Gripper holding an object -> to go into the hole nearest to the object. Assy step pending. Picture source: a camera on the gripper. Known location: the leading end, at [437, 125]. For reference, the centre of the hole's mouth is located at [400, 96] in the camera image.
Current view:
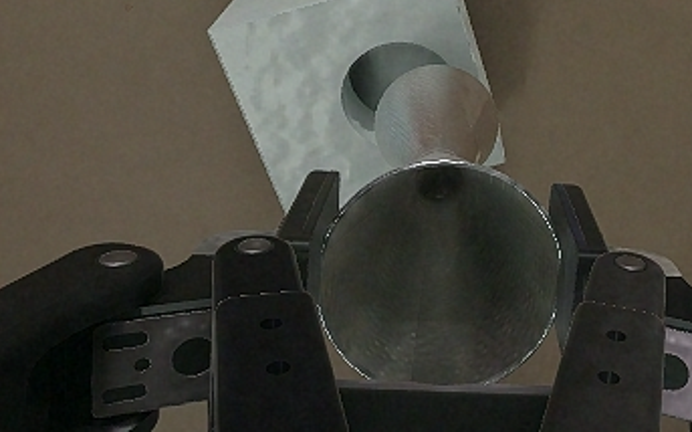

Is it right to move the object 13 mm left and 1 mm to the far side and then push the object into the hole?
Not yet. Tilt the object's back end 12 degrees to the far side, pivoting on its leading end. Then make that move, and slide it straight in.
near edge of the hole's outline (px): [402, 42]
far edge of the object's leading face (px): [434, 184]
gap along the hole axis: 26 mm
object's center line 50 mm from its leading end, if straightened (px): [437, 204]
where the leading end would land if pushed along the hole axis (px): [436, 94]
